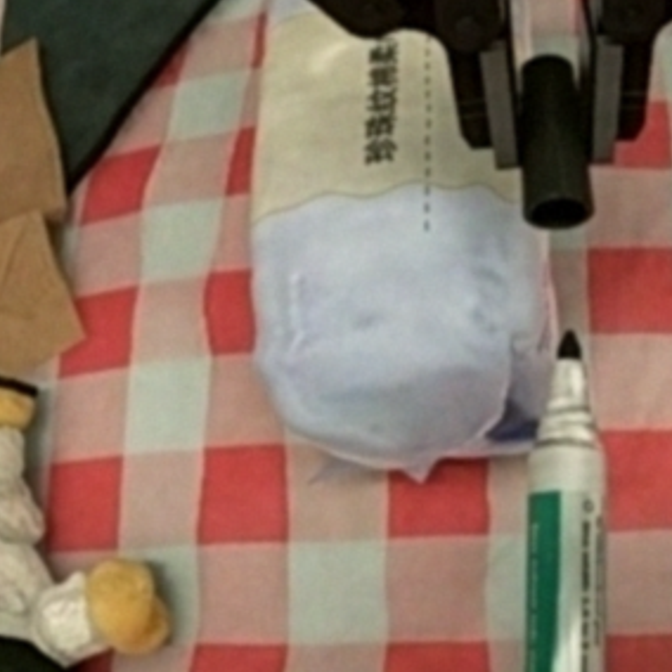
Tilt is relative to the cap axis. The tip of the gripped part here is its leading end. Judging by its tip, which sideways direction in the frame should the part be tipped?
Left

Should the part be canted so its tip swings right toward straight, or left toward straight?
Left

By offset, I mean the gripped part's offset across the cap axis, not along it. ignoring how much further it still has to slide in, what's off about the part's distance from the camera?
it's too close

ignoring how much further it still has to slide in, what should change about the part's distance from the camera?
make it farther
